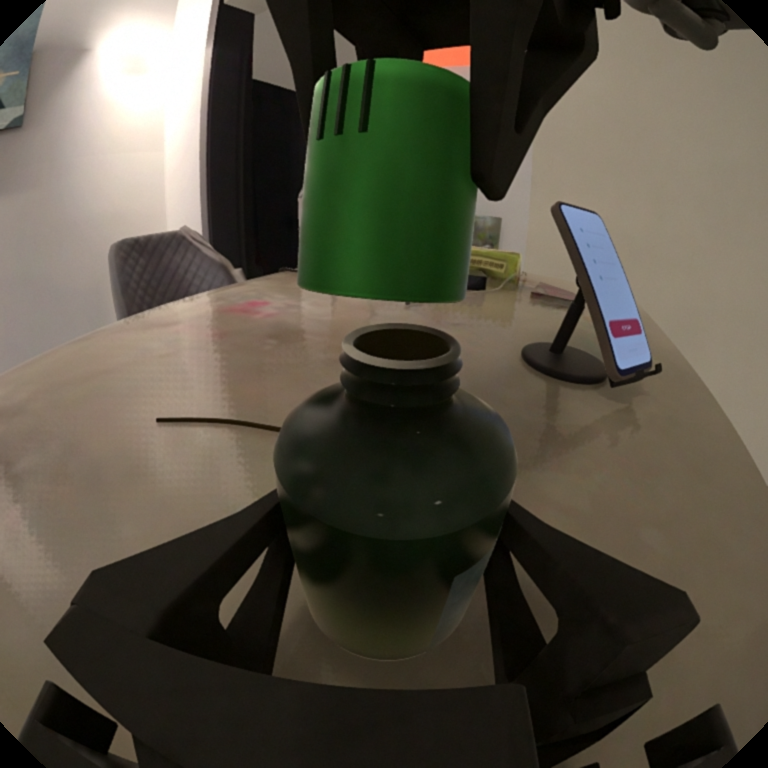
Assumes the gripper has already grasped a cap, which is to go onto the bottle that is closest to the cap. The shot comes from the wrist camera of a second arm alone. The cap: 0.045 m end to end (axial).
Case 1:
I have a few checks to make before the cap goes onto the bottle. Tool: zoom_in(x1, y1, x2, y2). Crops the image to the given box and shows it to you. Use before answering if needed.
zoom_in(220, 0, 620, 400)
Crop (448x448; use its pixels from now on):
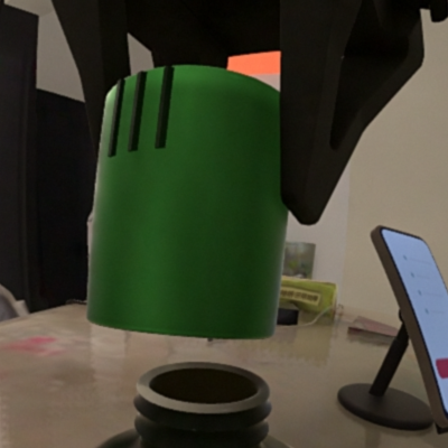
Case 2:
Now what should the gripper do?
Swing the cap's top 3° left and 6° toward the camera, pivoting on its leading end. Move the cap 4.8 mm right and 6.6 mm toward the camera. Then slide it straight on.
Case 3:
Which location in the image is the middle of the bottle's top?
[203, 380]
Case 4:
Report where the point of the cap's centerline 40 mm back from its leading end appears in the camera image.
[198, 129]
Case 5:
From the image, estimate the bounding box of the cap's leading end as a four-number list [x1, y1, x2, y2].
[86, 313, 274, 340]
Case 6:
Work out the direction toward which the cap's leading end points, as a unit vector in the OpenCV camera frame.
[-0.09, 0.93, 0.37]
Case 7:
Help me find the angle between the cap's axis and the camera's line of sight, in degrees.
84°
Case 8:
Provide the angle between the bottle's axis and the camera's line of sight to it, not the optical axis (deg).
70°
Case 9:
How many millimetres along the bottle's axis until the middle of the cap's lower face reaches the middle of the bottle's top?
9.2 mm
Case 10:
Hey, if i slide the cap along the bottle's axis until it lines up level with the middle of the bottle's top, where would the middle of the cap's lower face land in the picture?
[179, 368]
